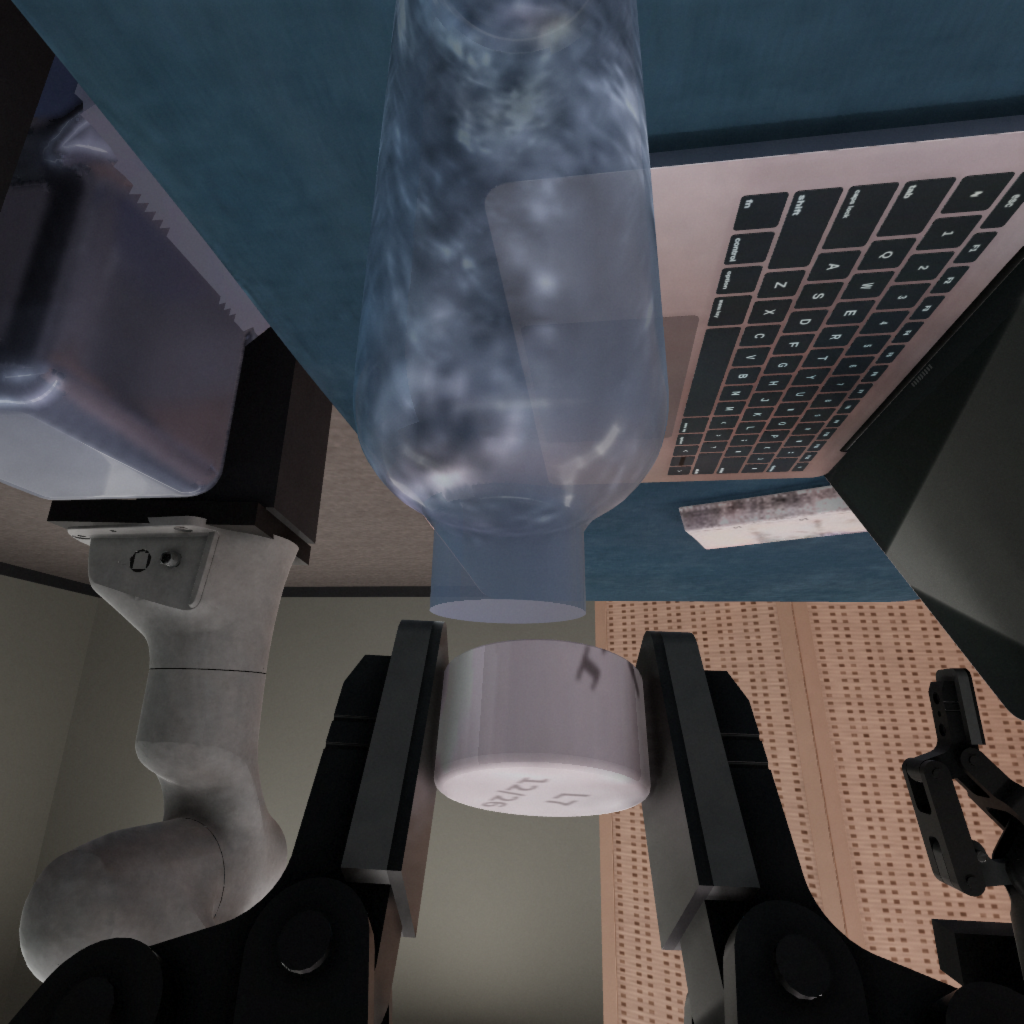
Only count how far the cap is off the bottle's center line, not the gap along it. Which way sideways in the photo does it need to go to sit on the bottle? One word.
left
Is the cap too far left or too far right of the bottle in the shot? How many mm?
Right, 5.9 mm
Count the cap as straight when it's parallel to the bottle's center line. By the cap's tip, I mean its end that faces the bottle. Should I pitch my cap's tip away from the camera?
No.
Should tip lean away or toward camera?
toward
